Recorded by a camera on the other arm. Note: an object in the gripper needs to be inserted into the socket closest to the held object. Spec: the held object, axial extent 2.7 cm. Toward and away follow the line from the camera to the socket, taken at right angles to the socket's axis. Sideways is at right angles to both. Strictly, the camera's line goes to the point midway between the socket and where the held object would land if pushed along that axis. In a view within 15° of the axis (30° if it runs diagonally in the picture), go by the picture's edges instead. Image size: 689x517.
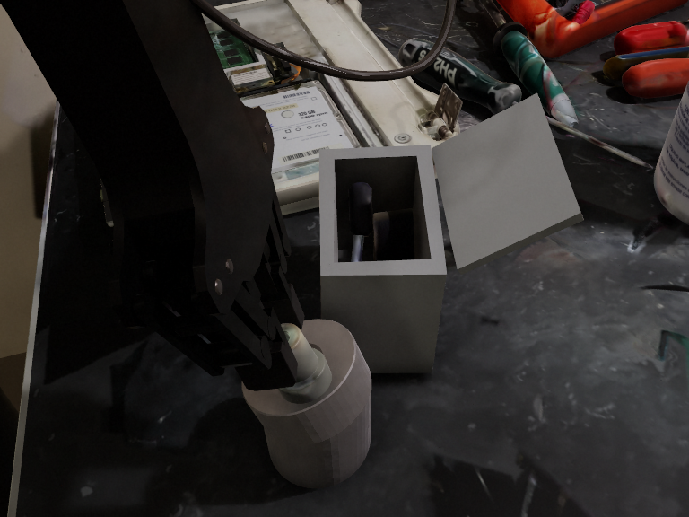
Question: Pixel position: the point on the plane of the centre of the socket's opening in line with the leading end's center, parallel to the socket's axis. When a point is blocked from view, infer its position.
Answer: [308, 387]
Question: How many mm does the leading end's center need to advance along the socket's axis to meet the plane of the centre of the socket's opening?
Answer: 3.0 mm
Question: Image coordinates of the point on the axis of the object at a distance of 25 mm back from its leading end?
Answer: [286, 336]
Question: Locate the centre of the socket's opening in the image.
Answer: [297, 363]
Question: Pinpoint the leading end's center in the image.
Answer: [305, 382]
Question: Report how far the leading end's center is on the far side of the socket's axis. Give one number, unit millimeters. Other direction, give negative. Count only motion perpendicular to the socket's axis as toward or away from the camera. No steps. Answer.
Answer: -15.1
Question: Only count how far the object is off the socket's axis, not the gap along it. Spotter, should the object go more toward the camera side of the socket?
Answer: No
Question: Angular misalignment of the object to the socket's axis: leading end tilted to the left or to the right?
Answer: left
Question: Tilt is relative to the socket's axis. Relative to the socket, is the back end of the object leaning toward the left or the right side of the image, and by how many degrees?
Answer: Toward the right side, 6 degrees
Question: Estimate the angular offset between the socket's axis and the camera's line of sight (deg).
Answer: 49 deg
